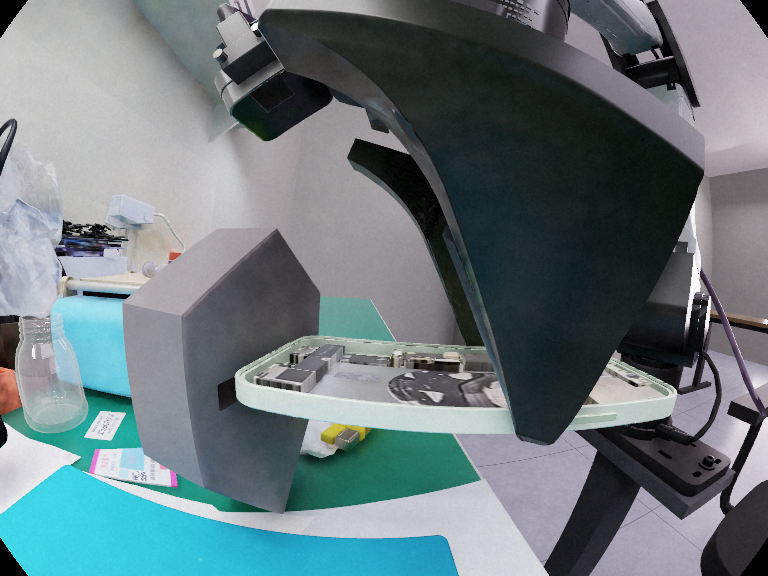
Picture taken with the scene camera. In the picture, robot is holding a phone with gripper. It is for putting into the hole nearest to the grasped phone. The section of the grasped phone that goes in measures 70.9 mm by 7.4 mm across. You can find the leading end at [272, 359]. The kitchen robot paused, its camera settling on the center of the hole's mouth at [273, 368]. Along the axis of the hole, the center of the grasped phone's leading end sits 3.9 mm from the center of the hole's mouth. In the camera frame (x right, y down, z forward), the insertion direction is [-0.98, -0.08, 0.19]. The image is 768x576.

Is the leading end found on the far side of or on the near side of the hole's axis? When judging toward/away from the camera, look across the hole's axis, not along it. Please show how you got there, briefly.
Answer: Leading end at [272, 359], hole at [273, 368]
Gap along the axis ≈ 3.9 mm
Pushed straight in, it lands at [264, 358]
Its miss has a component of 10.9 px to the near side
Scale that way ≈ 1.21 px/mm
Offset = 10.9 / 1.21 = 9.0 mm
So: Near side
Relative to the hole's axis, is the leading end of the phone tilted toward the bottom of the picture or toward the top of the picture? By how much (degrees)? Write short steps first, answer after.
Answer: Leading end at [272, 359]
50 mm back along its center line: [401, 374]
If it were straight, that would be at [400, 380]
The difference has a component of 6.4 px toward the top of the picture
At about 2.82 px/mm, that's 6.4 / 2.82 = 2.3 mm
Its back end leans asin(2.3 / 50) = 3° that way, so its leading end points toward the bottom of the picture
So: 3 degrees down
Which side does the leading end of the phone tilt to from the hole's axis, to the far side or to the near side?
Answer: Near side
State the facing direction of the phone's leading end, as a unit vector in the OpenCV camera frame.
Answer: [-0.99, -0.06, 0.12]
